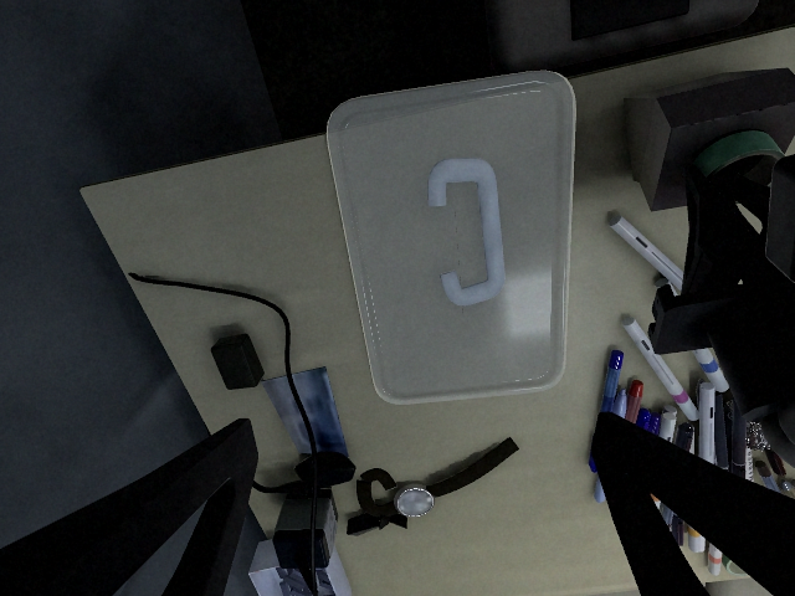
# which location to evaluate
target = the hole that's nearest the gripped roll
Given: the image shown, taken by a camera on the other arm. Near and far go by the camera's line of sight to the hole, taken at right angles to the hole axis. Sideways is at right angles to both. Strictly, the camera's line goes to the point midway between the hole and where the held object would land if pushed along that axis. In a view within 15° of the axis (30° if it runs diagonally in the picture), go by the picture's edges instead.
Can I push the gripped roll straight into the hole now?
No. Move the gripped roll 1 mm to the left and 2 mm further from the camera. Then guide it straight in.
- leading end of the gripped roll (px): (729, 161)
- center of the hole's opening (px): (725, 161)
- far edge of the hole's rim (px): (737, 181)
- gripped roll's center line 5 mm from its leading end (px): (732, 166)
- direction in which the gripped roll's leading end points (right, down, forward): [0.02, -0.83, 0.55]
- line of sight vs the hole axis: 49 degrees
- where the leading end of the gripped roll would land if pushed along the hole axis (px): (727, 158)
